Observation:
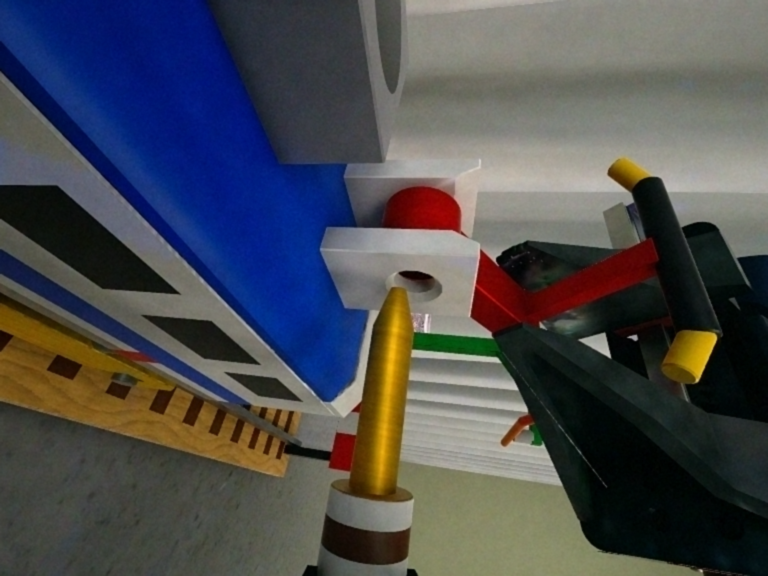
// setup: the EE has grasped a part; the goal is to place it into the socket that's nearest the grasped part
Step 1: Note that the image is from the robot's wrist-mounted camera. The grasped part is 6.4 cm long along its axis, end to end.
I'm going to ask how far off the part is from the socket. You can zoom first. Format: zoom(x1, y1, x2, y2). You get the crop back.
zoom(280, 230, 480, 430)
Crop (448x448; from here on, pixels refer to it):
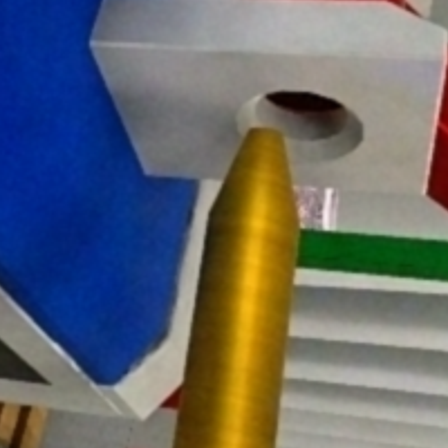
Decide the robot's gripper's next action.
Tilt the part's rear end 2° left and 13° to the near side, pivoting on its leading end. Shift the part 3 mm right. Then slide it straight in.
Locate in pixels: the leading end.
(265, 133)
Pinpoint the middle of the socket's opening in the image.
(300, 127)
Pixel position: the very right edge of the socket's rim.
(356, 136)
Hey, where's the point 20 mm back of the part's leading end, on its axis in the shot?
(235, 363)
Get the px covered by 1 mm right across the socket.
11.0
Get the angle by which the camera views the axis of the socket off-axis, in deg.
57°
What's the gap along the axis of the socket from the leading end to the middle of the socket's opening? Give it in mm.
1 mm
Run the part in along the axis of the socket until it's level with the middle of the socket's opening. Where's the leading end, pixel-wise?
(267, 120)
